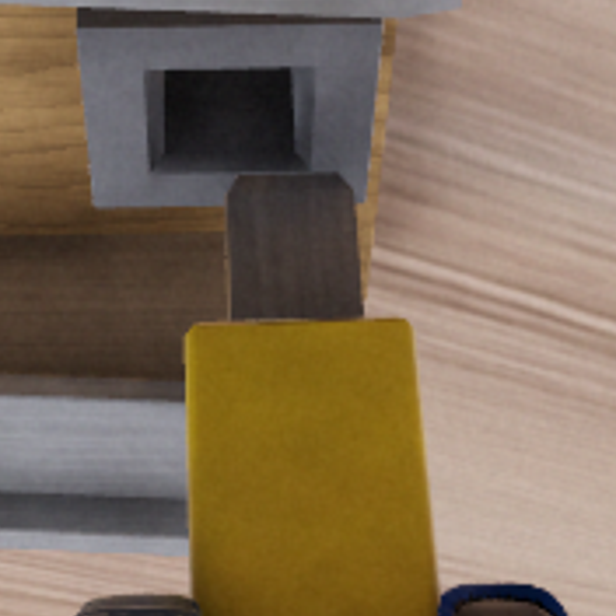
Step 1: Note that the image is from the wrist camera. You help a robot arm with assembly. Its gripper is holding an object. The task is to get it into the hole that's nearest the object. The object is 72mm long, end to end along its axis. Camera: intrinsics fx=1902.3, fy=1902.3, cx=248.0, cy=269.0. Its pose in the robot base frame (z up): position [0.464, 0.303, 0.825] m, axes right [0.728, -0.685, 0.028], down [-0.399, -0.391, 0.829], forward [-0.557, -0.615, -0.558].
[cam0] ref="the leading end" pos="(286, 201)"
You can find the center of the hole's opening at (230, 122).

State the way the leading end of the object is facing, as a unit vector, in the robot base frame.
[0.01, 0.02, -1.00]
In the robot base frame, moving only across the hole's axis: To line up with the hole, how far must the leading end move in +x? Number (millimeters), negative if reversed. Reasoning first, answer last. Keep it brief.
Move right ≈ -5.2 mm, along [0.75, -0.67, 0.00]
Move away from the camera ≈ -3.4 mm, along [-0.67, -0.75, 0.00]
x: -5.2 × 0.75 + -3.4 × -0.67 = -1.6 mm
So: -1.6
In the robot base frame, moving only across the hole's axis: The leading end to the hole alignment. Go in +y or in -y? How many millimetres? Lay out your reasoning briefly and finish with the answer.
Move right ≈ -5.2 mm, along [0.75, -0.67, 0.00]
Move away from the camera ≈ -3.4 mm, along [-0.67, -0.75, 0.00]
y: -5.2 × -0.67 + -3.4 × -0.75 = 6.0 mm
So: 6.0 mm +y
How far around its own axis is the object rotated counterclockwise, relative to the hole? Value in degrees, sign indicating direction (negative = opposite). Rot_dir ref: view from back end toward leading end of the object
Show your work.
Across its leading end, its midline runs from (230, 203) to (343, 199)
Matched to the hole, that would run from (230, 202) to (343, 200)
So it's rolled about 0°
So: 0
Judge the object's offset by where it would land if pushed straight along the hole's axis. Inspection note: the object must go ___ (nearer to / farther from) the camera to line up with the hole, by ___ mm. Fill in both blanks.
Nearer to, 3.4 mm
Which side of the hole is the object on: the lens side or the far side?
the far side
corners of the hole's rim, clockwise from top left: (149, 73), (310, 71), (305, 168), (154, 170)
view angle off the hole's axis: 52°
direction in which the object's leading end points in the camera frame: [-0.04, -0.84, 0.54]
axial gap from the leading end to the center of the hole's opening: 7.2 mm
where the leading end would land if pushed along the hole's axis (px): (284, 142)
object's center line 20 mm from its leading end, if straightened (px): (295, 381)
